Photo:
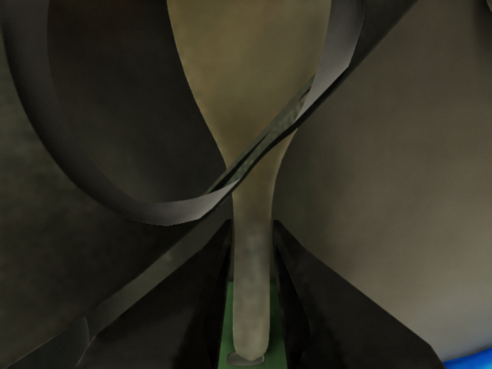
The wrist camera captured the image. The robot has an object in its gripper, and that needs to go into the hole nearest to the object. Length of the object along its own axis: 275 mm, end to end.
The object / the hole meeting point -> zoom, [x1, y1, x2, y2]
[170, 239, 300, 369]
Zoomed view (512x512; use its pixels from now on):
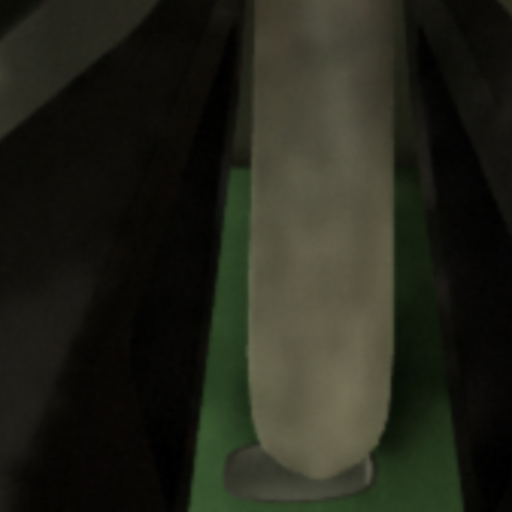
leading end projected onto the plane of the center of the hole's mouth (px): (319, 457)
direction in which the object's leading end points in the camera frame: [0.00, 0.97, 0.24]

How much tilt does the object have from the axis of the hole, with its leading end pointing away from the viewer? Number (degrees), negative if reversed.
-6

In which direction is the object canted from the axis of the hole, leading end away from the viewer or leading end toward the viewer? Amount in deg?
6 deg toward
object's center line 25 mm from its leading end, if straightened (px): (321, 368)
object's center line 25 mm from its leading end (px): (320, 351)
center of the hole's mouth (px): (300, 469)
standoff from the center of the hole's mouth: 0.0012 m

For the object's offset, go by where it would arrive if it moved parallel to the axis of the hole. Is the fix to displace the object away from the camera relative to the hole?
No

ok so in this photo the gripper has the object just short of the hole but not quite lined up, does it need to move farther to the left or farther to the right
farther to the left

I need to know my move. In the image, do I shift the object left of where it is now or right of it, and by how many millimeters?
Left of it, 3.5 mm
